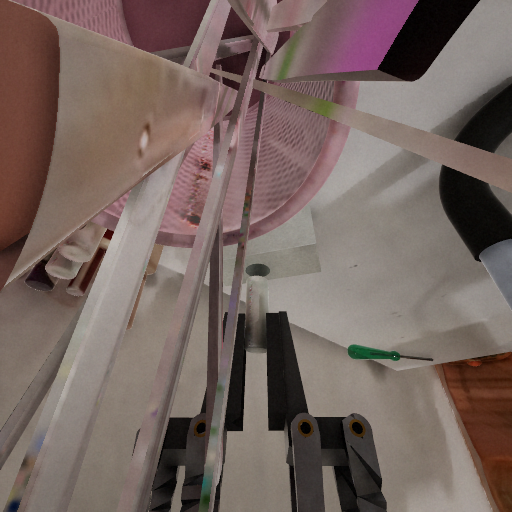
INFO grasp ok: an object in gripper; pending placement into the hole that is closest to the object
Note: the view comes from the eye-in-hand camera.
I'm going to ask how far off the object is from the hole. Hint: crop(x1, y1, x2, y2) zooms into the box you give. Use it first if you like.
crop(170, 250, 320, 400)
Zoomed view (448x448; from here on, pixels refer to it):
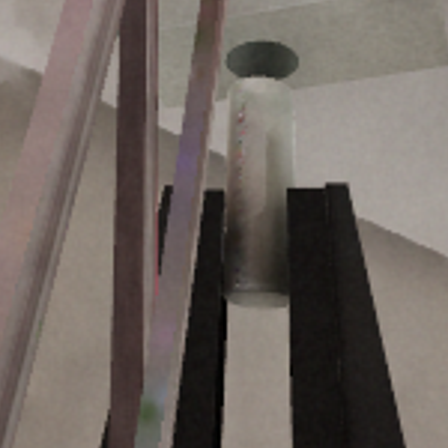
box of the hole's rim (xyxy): [225, 40, 298, 81]
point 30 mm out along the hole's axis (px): (260, 178)
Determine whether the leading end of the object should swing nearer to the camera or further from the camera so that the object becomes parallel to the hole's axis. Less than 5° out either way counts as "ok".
ok
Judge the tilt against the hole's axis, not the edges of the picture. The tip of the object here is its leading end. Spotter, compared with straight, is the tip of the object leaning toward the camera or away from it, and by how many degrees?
Toward the camera, 2°
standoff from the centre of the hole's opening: 7.5 mm
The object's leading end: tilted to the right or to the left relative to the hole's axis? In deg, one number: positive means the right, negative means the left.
0
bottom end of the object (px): (260, 88)
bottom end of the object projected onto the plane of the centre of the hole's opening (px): (261, 61)
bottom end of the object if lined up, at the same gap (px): (261, 88)
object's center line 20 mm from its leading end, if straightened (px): (259, 167)
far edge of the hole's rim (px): (261, 82)
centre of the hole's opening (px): (262, 62)
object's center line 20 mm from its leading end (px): (259, 169)
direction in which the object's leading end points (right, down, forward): [0.02, -0.81, 0.58]
